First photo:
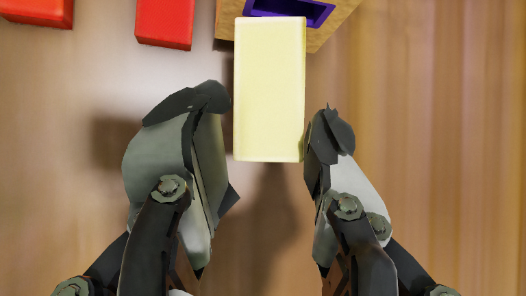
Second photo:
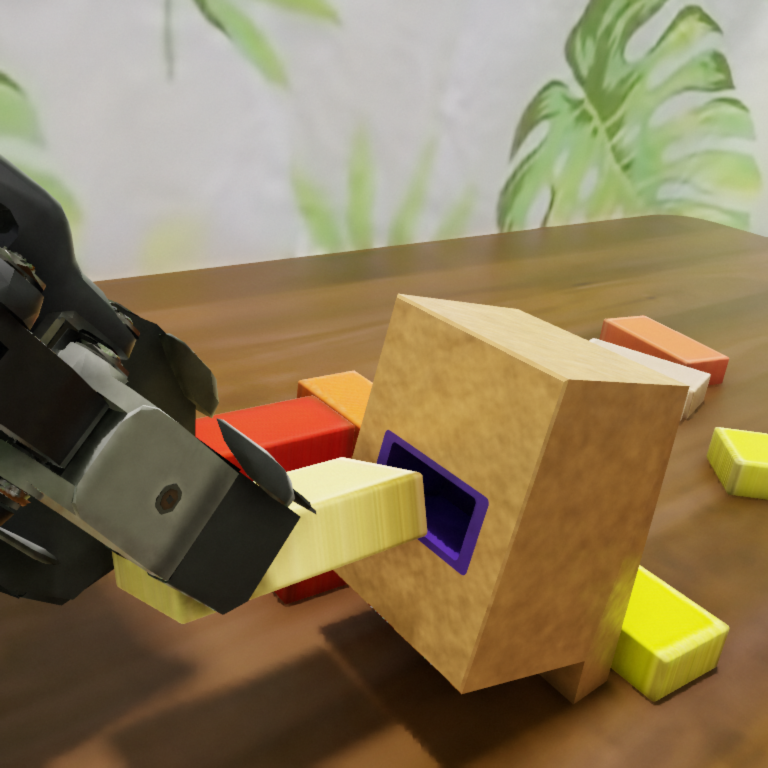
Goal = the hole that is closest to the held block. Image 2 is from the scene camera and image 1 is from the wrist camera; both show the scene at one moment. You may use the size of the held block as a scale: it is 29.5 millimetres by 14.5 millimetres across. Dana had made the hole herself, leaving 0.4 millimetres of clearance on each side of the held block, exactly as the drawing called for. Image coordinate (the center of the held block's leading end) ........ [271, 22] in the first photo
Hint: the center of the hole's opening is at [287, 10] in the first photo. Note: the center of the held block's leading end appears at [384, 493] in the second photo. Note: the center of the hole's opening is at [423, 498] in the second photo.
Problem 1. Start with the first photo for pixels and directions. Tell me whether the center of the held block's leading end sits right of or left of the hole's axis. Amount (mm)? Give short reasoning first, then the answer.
Leading end at [271, 22], hole at [287, 10]
Gap along the axis ≈ 5.9 mm
Pushed straight in, it lands at [271, 10]
Its miss has a component of 16.2 px left
Scale that way ≈ 2.3 px/mm
Offset = 16.2 / 2.3 = 7.0 mm
Answer: Left, 7.0 mm

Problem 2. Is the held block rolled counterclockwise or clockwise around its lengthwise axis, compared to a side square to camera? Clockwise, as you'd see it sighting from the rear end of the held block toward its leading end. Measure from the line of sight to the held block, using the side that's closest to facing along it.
Counterclockwise

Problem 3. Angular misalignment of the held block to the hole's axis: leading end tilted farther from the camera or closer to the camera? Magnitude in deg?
Closer, 11°

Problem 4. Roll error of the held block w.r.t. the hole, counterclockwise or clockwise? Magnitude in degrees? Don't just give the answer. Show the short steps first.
Across its leading end, its midline runs from [237, 23] to [305, 22]
Matched to the hole, that would run from [237, 18] to [303, 26]
So it's rolled about 19° counterclockwise
Answer: Counterclockwise, 19°

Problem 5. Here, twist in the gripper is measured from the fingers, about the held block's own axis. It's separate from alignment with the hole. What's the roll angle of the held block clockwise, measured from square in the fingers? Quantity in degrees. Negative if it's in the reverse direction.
-3

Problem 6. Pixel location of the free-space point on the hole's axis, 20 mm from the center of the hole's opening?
[286, 53]

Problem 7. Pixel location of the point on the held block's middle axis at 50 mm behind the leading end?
[268, 138]

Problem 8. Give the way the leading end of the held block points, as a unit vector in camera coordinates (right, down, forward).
[0.02, -1.00, -0.03]

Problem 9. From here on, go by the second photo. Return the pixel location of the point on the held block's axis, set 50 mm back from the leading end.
[188, 555]

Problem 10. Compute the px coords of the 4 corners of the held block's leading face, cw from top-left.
[342, 455], [424, 471], [429, 536], [348, 513]

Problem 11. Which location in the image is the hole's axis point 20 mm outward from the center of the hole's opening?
[354, 503]

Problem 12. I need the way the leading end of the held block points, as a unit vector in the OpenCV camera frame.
[0.77, -0.16, 0.62]

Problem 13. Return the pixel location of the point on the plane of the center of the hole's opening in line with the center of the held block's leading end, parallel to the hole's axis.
[403, 492]

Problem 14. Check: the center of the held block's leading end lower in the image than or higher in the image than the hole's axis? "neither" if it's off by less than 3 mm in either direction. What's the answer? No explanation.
neither

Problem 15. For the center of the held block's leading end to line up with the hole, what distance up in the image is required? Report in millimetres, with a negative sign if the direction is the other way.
-1.7

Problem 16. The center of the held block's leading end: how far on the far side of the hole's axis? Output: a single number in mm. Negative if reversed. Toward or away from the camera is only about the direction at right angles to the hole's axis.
6.9

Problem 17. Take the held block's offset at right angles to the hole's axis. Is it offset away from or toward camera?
Away
